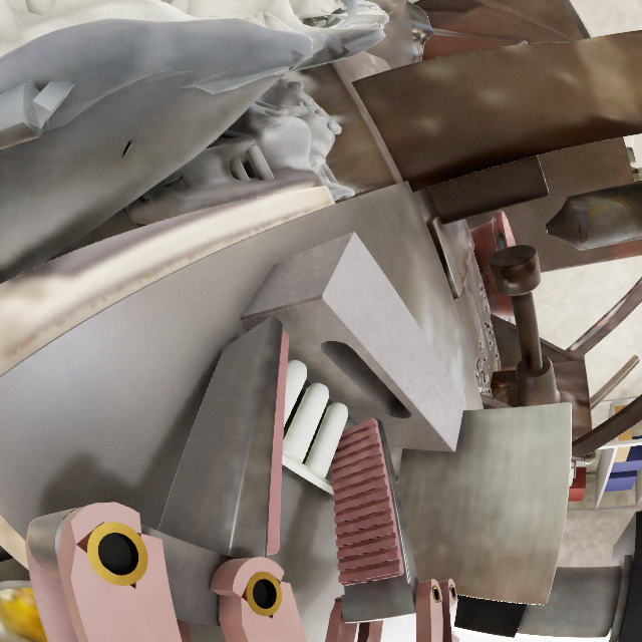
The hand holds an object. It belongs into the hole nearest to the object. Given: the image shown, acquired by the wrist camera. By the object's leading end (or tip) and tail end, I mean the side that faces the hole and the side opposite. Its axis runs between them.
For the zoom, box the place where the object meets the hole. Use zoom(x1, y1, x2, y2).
zoom(130, 210, 500, 580)
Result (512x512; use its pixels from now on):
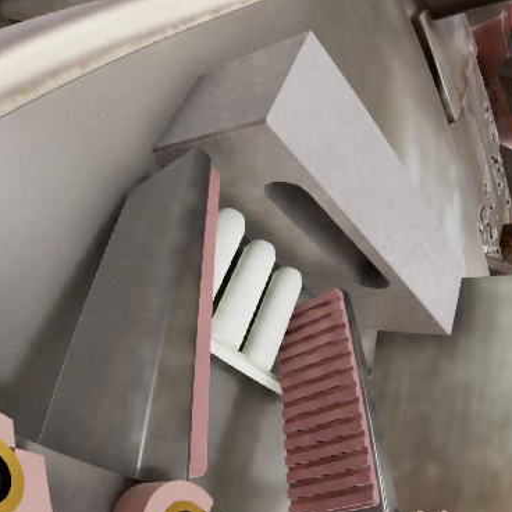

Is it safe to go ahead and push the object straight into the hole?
No. Tilt the object's tail end 6 degrees away from the viewer, pivoting on its leading end. Move the object 21 mm to the right and 6 mm toward the viewer. Then guide it straight in.
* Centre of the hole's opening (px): [334, 244]
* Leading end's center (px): [248, 231]
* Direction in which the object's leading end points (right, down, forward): [0.34, -0.70, 0.62]
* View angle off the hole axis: 65 degrees
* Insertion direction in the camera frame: [0.36, -0.76, 0.54]
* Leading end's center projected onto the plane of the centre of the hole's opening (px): [252, 223]
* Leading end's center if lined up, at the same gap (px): [331, 252]
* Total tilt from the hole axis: 6 degrees
